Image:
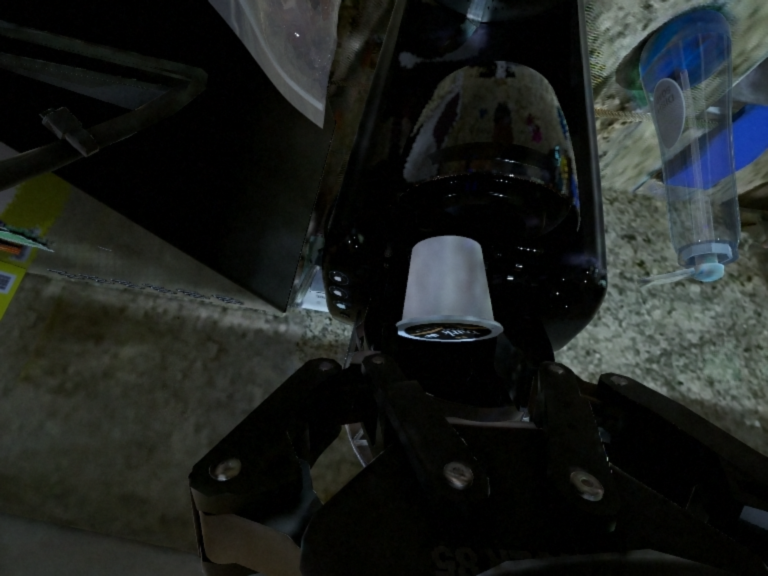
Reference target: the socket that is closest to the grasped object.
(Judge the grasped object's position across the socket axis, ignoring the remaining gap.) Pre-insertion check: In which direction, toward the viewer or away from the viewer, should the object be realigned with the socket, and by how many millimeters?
Toward the viewer, 4.2 mm

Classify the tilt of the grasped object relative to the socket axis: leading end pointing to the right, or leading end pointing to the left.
Left

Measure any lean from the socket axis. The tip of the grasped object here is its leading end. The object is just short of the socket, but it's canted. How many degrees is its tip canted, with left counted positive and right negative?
+7°

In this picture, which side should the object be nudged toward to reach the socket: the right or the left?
It should be nudged toward the right.

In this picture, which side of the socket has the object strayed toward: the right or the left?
It has strayed toward the left.
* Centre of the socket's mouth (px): (476, 228)
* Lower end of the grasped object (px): (446, 251)
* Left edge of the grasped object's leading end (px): (411, 252)
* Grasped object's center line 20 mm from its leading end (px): (446, 287)
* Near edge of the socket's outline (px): (481, 203)
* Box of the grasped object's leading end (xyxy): [411, 235, 481, 264]
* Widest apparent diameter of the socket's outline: 94 px
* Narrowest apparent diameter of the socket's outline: 44 px
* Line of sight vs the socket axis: 62°
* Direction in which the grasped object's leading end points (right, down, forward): [0.05, -0.95, 0.32]
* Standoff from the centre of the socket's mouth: 12.6 mm
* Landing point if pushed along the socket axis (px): (448, 230)
